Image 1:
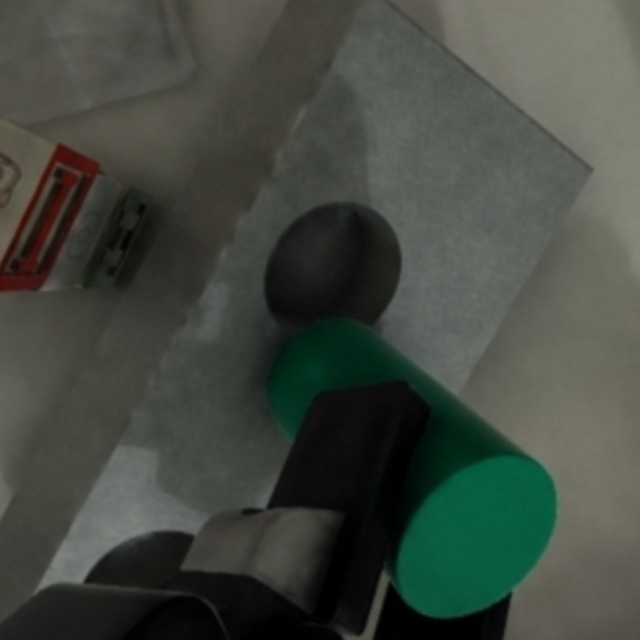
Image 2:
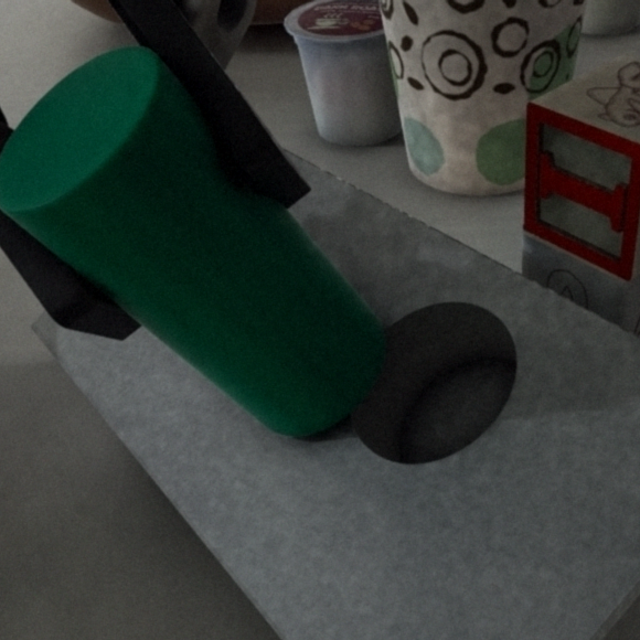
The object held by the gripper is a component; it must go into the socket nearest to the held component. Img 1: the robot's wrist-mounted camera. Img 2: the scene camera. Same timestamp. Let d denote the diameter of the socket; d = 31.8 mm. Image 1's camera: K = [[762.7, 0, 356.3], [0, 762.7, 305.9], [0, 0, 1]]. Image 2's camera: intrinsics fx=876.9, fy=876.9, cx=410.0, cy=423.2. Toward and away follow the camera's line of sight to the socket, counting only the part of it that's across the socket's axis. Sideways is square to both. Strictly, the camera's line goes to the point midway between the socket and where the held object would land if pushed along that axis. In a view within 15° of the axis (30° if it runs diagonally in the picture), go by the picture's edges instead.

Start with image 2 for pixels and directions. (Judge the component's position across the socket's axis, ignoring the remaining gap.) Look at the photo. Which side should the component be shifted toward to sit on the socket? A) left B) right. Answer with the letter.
B
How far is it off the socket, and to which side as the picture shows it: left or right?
12.5 mm to the left
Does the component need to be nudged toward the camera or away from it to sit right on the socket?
Toward it
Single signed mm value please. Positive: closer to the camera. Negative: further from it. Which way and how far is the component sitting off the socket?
-19.2
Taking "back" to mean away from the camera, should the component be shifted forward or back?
forward
